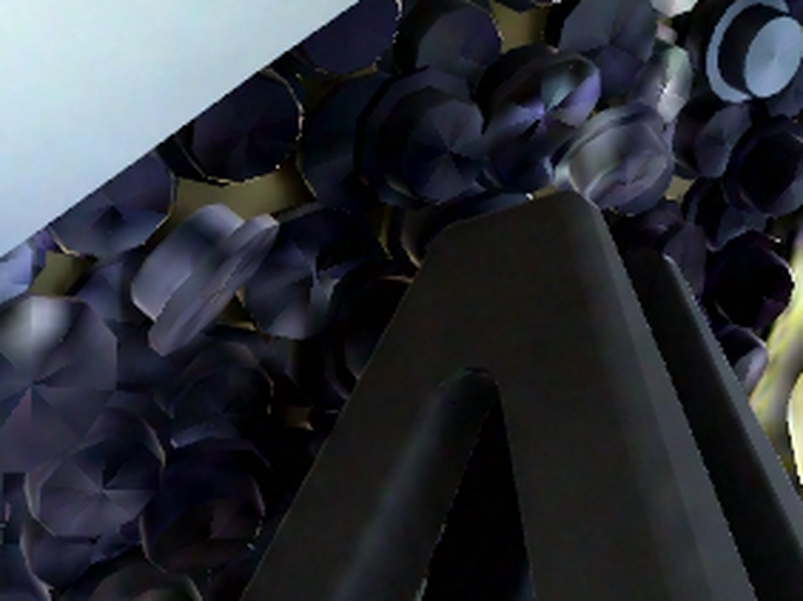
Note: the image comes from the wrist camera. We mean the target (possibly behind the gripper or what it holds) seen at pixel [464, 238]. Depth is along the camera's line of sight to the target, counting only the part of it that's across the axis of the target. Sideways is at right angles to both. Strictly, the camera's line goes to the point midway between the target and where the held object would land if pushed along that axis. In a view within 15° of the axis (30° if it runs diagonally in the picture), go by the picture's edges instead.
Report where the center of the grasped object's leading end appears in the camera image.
(485, 252)
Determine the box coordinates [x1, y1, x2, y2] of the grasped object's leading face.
[421, 187, 544, 316]
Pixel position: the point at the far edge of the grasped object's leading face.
(522, 284)
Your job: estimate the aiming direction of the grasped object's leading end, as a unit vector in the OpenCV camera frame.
[-0.58, -0.37, 0.73]
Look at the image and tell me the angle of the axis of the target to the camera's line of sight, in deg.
43 degrees
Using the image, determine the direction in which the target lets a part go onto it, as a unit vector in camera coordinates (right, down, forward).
[-0.59, -0.33, 0.73]
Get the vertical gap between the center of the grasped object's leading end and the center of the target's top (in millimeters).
7.0 mm
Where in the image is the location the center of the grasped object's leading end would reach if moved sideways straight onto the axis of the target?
(504, 272)
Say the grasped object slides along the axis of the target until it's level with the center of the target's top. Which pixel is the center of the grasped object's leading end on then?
(445, 219)
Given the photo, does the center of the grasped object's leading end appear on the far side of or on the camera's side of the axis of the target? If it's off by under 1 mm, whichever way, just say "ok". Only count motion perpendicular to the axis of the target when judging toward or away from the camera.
Camera's side
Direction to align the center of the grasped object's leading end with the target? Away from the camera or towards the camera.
Away
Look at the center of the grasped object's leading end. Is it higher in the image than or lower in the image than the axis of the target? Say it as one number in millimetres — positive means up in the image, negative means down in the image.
0.2
